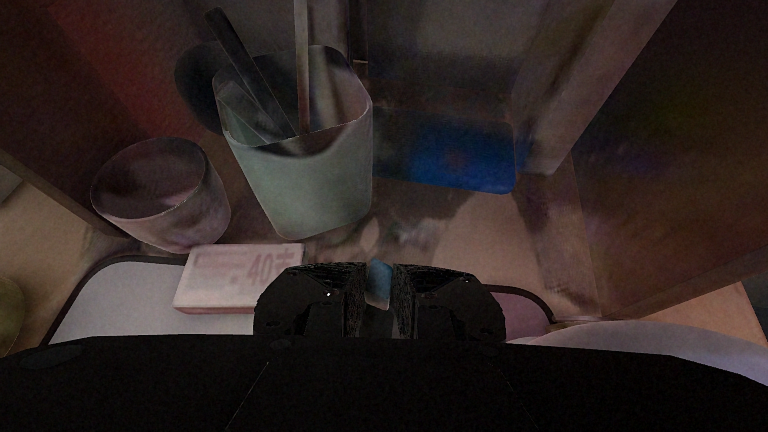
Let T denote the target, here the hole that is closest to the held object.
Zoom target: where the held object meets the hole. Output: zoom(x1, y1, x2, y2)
zoom(250, 220, 450, 420)
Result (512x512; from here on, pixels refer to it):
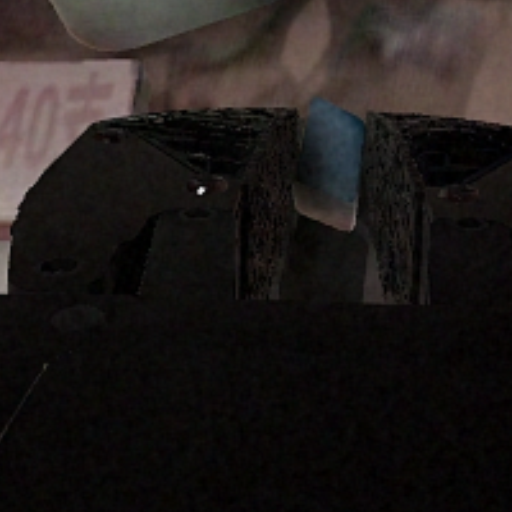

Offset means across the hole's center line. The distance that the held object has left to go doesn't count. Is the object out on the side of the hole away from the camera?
Yes

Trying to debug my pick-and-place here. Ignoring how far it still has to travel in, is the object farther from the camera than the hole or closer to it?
Farther

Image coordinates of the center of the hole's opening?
(327, 260)

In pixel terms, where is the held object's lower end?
(331, 180)

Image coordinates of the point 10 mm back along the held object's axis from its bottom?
(332, 159)

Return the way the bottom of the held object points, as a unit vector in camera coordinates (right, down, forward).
[-0.03, 0.59, 0.81]

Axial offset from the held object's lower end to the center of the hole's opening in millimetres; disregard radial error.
Can't tell exactly from nearly end-on: about 0 to 13 mm. A side view would settle it.

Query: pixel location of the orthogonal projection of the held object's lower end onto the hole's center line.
(327, 251)

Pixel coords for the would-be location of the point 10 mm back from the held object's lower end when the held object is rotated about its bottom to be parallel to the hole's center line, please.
(331, 163)

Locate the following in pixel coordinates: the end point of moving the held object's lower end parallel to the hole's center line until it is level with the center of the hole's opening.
(330, 190)
